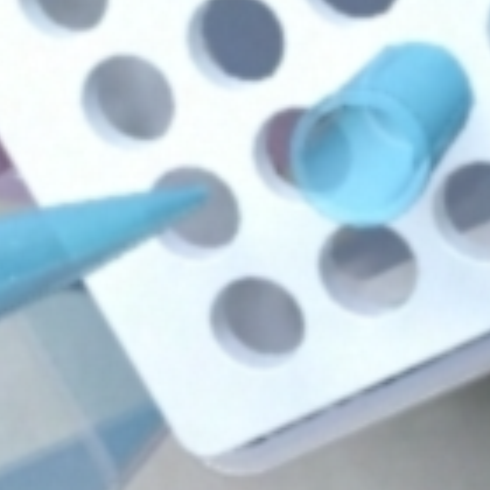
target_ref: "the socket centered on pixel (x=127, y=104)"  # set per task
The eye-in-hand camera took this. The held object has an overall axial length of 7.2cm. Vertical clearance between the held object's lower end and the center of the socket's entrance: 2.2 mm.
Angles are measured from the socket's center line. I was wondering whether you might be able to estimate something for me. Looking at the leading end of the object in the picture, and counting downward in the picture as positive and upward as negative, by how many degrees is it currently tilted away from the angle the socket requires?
+8°

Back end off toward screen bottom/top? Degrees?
Toward screen top, 8°

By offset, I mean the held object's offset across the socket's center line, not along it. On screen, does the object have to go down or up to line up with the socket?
Up

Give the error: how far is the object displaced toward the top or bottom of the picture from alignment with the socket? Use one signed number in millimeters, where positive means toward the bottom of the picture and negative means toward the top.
+6 mm

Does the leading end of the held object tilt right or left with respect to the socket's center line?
Right

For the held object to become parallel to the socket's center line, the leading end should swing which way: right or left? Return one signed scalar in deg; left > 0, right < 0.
+4

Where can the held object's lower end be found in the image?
(201, 195)

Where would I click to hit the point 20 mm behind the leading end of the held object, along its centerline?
(100, 230)

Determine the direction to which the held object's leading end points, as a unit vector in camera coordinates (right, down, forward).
[0.45, -0.18, 0.87]

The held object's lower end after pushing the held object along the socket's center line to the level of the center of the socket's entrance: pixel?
(209, 187)

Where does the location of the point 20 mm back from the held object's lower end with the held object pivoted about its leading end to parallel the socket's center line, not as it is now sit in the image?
(117, 271)
